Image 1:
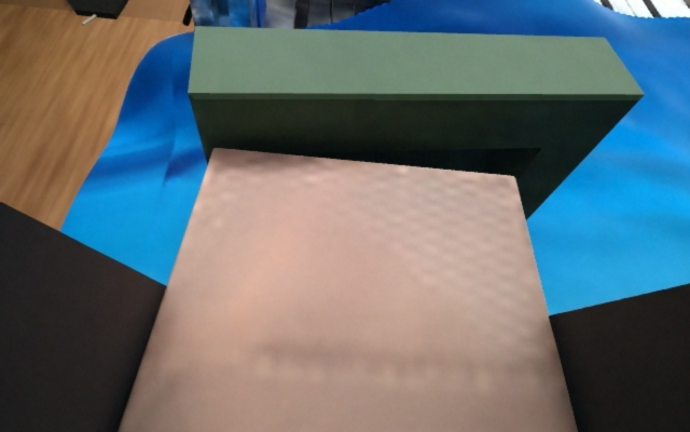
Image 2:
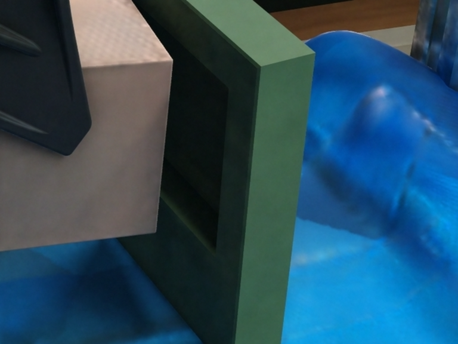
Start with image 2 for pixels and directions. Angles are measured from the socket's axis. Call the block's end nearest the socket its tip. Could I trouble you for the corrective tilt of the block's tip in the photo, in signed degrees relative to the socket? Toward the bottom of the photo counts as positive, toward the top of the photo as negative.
-9°

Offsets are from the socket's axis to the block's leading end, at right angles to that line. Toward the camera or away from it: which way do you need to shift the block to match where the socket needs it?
Toward

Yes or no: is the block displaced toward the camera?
No

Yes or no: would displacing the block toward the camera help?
Yes

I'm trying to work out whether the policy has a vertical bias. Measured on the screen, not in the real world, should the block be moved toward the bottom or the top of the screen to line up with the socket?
Bottom

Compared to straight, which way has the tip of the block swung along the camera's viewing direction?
Toward the camera

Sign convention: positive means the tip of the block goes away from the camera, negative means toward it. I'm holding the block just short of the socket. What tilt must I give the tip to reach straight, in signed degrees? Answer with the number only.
6
